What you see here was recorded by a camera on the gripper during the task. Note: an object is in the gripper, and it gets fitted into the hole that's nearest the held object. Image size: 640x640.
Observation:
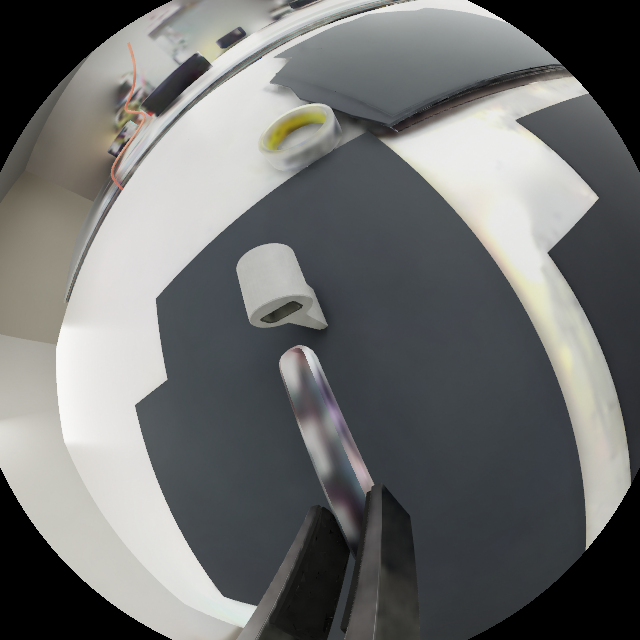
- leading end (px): [293, 351]
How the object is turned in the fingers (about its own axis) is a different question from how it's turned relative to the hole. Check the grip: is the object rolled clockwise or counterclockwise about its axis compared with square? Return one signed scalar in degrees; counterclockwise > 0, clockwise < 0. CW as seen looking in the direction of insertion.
-2
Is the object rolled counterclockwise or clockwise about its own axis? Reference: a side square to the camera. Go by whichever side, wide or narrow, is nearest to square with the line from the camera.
counterclockwise
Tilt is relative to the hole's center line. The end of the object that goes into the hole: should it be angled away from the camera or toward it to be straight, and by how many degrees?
Toward the camera, 19°
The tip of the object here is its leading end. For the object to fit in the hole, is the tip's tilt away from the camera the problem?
Yes
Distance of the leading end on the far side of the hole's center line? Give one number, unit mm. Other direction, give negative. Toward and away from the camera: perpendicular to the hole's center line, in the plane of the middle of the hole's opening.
-7.3
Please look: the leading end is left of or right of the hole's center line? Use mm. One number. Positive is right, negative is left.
-0.6
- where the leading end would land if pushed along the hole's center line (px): [279, 308]
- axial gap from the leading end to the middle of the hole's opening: 24.3 mm
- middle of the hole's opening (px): [281, 313]
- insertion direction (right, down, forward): [-0.35, -0.88, 0.31]
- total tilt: 19 degrees
